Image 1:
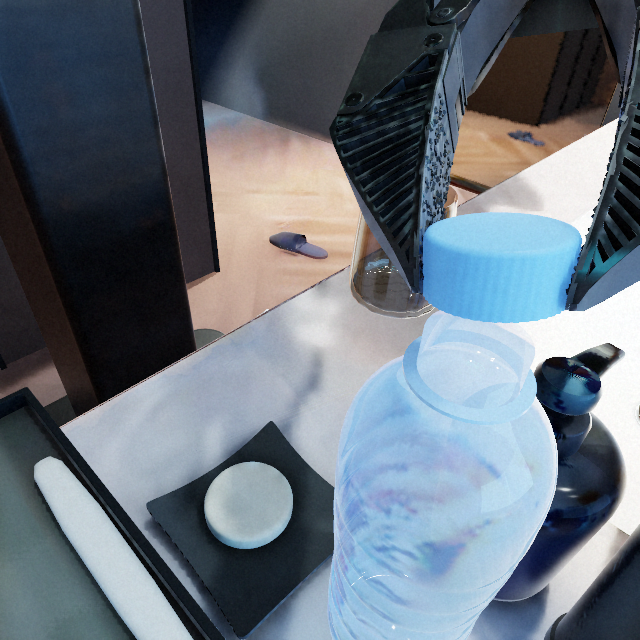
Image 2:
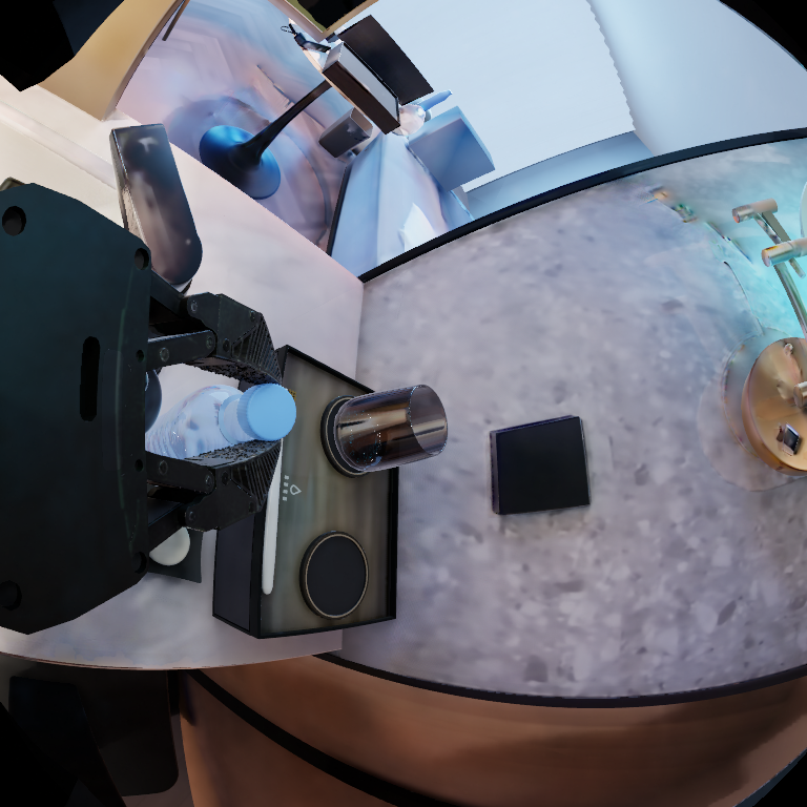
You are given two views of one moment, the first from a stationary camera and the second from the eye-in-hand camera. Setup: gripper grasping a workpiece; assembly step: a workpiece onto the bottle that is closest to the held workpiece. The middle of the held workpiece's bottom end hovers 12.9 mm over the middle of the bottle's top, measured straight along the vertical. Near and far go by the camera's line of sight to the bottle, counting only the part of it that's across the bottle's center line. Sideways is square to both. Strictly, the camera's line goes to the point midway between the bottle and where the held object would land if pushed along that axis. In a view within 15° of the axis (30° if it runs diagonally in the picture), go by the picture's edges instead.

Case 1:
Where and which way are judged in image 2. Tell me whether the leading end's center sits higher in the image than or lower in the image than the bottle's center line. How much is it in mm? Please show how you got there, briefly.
Leading end at [261, 412], bottle at [250, 417]
Gap along the axis ≈ 12.9 mm
Pushed straight on, it lands at [249, 416]
Its miss has a component of 0.6 px toward the top of the picture
Scale that way ≈ 1.74 px/mm
Offset = 0.6 / 1.74 = 0.3 mm
So: 0.3 mm higher
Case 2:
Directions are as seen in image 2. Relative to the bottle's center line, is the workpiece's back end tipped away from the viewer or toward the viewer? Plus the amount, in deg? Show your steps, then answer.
Leading end at [261, 412]
10 mm back along its center line: [269, 412]
If it were straight, that would be at [271, 408]
The difference has a component of 2.8 px toward the viewer
At about 1.49 px/mm, that's 2.8 / 1.49 = 1.9 mm
Its back end leans asin(1.9 / 10) = 11° that way, so its leading end points away from the viewer
So: 11° toward
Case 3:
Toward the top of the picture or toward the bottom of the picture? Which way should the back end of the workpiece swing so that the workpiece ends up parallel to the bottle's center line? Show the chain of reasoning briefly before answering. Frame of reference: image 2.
Leading end at [261, 412]
10 mm back along its center line: [269, 412]
If it were straight, that would be at [271, 408]
The difference has a component of 2.7 px toward the bottom of the picture
At about 1.89 px/mm, that's 2.7 / 1.89 = 1.4 mm
Its back end leans asin(1.4 / 10) = 8° that way, so its leading end points toward the top of the picture
So: Up
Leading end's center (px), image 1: [494, 292]
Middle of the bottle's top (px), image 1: [478, 338]
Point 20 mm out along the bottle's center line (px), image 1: [501, 264]
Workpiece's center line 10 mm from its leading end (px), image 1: [498, 247]
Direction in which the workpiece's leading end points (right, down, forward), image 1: [0.08, 0.90, 0.43]
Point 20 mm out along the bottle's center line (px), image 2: [269, 410]
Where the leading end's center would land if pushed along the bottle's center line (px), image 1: [479, 337]
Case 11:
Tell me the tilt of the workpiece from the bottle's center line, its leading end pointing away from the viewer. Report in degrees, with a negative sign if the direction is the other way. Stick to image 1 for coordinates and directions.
-8
